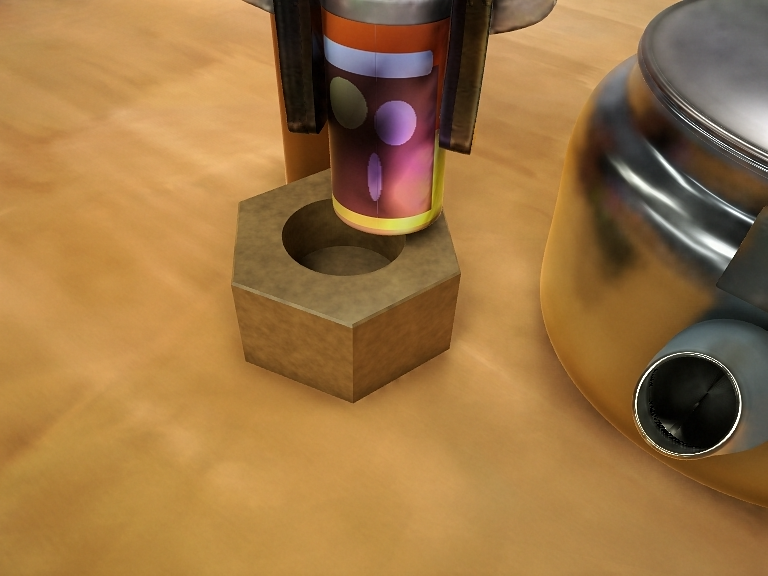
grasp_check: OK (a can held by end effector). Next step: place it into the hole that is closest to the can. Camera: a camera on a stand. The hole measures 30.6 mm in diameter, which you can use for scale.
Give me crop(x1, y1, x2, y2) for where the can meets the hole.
crop(170, 0, 620, 450)
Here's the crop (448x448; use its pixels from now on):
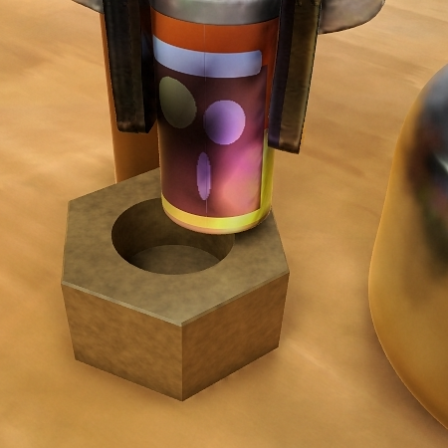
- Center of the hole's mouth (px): (173, 233)
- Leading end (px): (215, 207)
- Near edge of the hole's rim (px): (171, 275)
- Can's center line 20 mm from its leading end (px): (219, 135)
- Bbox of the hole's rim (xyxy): [111, 197, 234, 274]
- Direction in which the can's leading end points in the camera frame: [-0.04, 0.78, 0.63]
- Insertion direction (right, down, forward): [-0.03, 0.71, 0.70]
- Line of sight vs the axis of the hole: 50°
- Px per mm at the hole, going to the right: 4.0
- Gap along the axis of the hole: 2.1 mm
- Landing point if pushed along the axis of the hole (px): (215, 214)
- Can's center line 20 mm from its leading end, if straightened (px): (218, 139)
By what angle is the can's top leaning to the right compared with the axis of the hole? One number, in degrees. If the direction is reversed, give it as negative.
1
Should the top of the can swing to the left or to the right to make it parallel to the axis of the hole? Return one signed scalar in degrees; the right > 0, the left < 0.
-1
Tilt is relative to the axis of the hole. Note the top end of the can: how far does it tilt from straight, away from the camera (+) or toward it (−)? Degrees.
5°
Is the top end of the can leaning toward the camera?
No
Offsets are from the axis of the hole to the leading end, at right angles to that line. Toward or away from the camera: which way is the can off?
Away from the camera
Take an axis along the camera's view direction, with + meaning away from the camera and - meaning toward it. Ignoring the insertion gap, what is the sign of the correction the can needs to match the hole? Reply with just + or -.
-
